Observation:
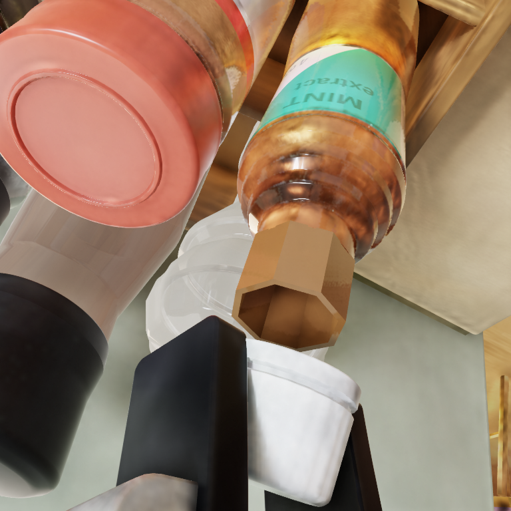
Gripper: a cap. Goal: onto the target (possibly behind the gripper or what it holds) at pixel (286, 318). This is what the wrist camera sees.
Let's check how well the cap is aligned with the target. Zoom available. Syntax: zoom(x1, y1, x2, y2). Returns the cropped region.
zoom(110, 160, 420, 470)
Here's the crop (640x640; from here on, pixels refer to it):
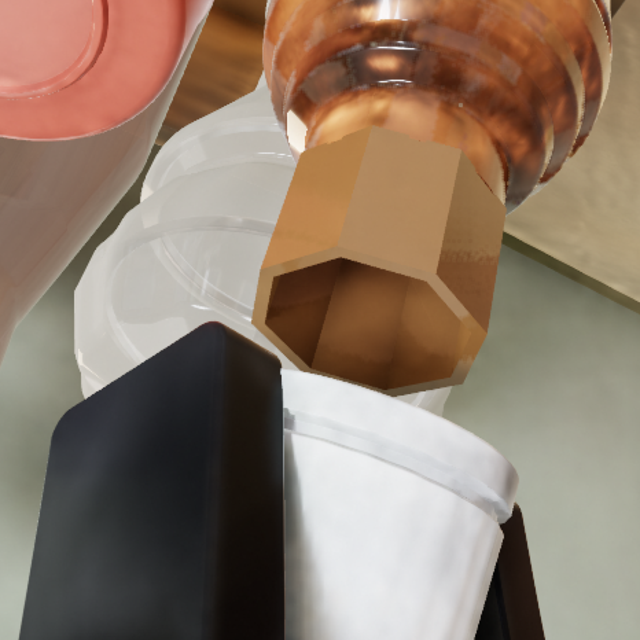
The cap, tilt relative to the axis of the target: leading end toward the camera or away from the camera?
toward
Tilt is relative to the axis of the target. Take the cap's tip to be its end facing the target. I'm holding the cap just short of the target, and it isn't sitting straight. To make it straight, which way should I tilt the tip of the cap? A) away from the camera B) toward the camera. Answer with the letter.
A
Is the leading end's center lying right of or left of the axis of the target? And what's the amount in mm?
right, 2 mm
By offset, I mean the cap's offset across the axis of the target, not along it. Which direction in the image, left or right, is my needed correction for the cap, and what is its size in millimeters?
Left, 2 mm
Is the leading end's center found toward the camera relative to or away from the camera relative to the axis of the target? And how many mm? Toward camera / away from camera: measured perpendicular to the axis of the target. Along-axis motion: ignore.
toward, 2 mm
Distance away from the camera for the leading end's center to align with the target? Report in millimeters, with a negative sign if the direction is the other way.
2
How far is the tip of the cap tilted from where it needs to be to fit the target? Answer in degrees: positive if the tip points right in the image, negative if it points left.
+3°
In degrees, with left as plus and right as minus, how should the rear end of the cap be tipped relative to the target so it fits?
-3°
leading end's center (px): (356, 431)
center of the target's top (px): (364, 328)
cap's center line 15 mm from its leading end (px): (305, 600)
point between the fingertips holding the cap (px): (301, 456)
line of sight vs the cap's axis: 76°
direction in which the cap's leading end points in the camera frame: [0.31, -0.85, 0.42]
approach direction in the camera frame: [0.24, -0.71, 0.66]
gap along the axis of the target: 12 mm
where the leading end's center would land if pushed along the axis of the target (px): (382, 322)
